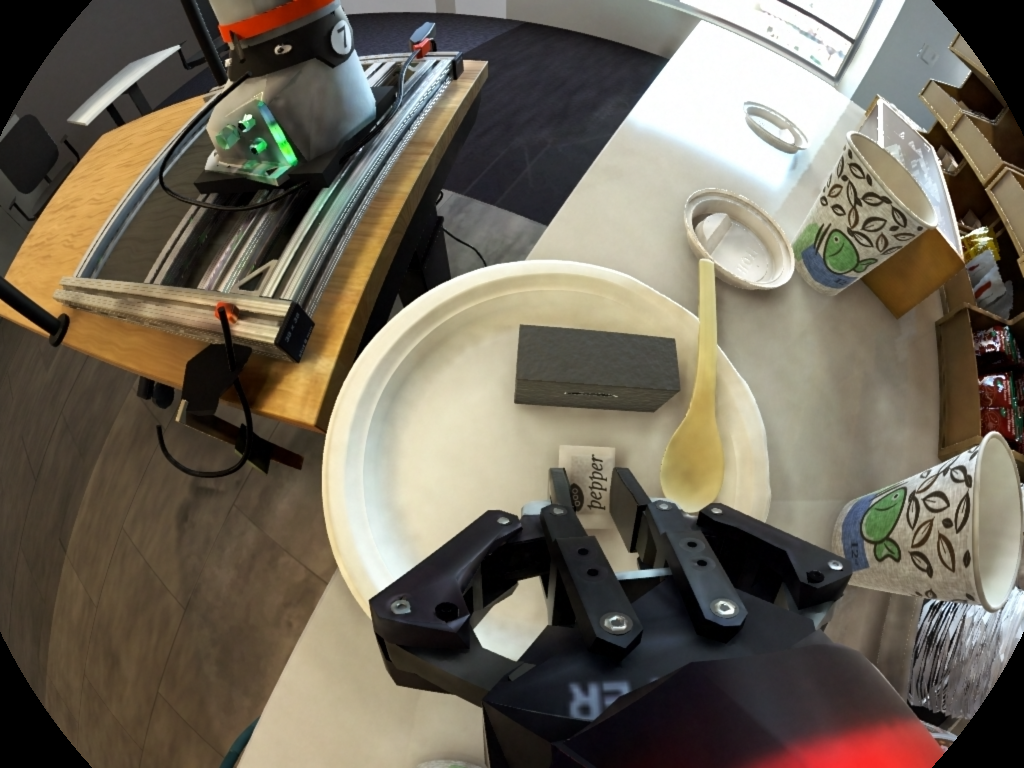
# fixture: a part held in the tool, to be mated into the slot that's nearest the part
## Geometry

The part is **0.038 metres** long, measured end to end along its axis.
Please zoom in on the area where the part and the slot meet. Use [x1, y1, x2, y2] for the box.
[480, 370, 680, 570]
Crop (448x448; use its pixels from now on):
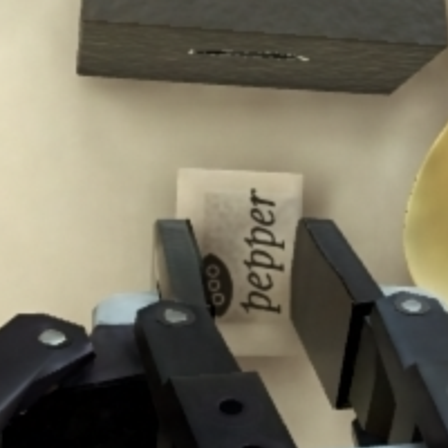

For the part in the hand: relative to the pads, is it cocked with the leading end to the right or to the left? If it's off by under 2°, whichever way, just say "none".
Right

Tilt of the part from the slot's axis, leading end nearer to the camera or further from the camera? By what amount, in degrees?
Nearer, 3°

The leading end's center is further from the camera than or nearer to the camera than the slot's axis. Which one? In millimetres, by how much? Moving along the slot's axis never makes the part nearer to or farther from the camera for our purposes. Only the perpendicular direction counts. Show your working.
Leading end at (241, 171), slot at (241, 53)
Gap along the axis ≈ 23.6 mm
Pushed straight in, it lands at (242, 63)
Its miss has a component of 9.9 px further from the camera
Scale that way ≈ 1.56 px/mm
Offset = 9.9 / 1.56 = 6.3 mm
Final answer: Further, 6.3 mm

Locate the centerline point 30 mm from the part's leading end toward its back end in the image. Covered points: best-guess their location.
(236, 316)

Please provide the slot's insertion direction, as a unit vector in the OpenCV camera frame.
[0.07, -0.93, 0.35]

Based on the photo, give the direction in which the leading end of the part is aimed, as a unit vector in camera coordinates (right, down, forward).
[0.07, -0.95, 0.30]

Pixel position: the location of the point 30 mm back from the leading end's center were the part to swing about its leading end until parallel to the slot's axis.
(237, 316)

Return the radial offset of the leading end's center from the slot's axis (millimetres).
6.4 mm
